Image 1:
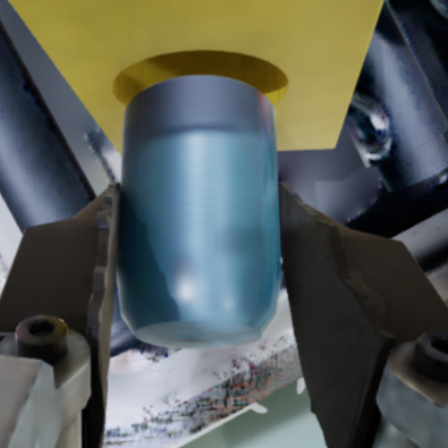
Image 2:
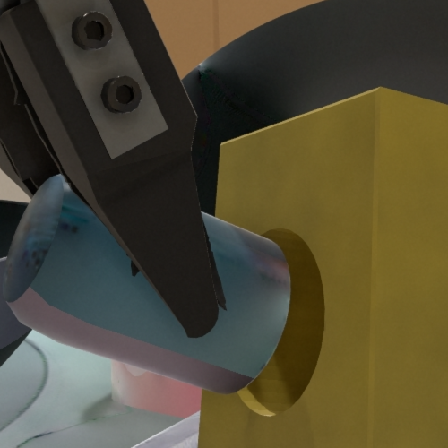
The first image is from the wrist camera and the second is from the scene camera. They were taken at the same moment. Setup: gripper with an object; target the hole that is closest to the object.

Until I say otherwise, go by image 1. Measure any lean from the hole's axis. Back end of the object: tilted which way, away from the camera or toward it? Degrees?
Toward the camera, 11°
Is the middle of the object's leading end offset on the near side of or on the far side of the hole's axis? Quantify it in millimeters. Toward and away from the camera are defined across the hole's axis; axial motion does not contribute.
0.2 mm to the near side
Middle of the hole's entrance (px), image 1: (199, 90)
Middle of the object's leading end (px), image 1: (198, 118)
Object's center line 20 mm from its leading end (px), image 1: (198, 210)
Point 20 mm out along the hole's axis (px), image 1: (199, 187)
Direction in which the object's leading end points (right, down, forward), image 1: [0.03, -0.95, 0.32]
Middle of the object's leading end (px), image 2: (244, 315)
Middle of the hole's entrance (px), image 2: (270, 319)
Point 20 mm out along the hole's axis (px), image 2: (178, 308)
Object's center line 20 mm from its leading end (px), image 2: (154, 282)
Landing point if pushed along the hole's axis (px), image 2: (269, 318)
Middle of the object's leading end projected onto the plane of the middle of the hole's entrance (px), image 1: (199, 90)
